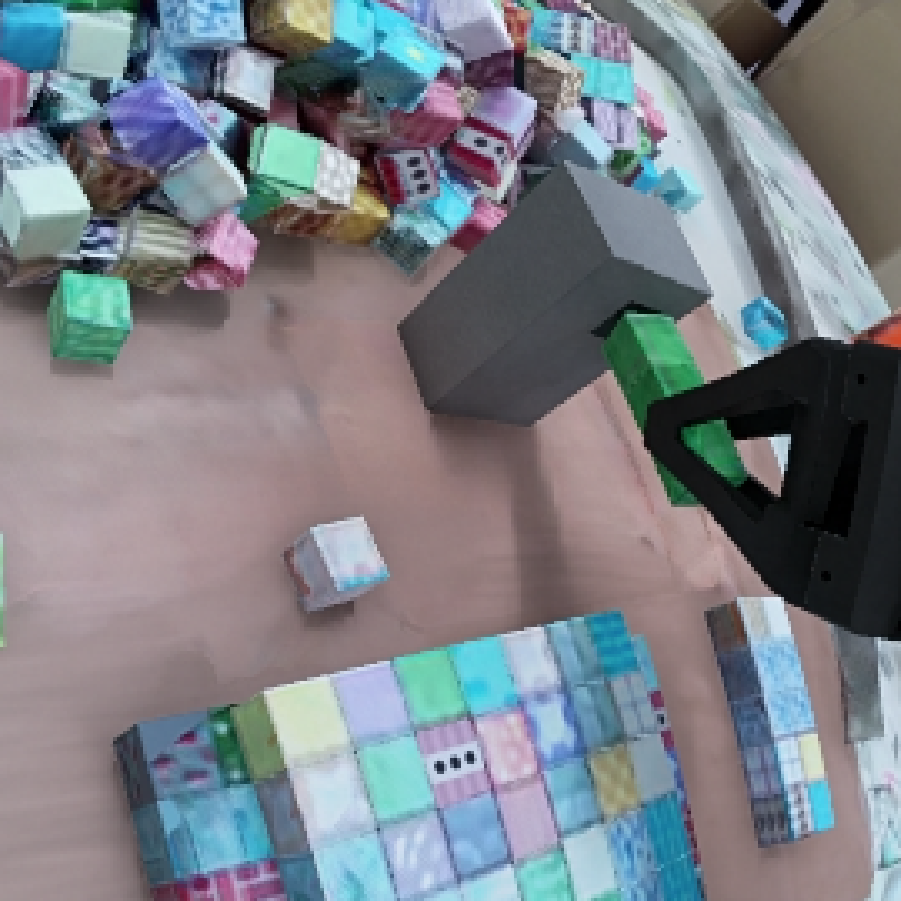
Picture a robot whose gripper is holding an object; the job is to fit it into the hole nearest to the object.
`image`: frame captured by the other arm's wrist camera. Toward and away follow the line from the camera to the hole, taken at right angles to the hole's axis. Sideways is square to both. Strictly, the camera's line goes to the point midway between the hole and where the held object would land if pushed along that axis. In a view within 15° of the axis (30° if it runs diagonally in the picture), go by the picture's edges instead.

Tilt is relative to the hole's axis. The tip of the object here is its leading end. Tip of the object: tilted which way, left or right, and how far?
4° to the left
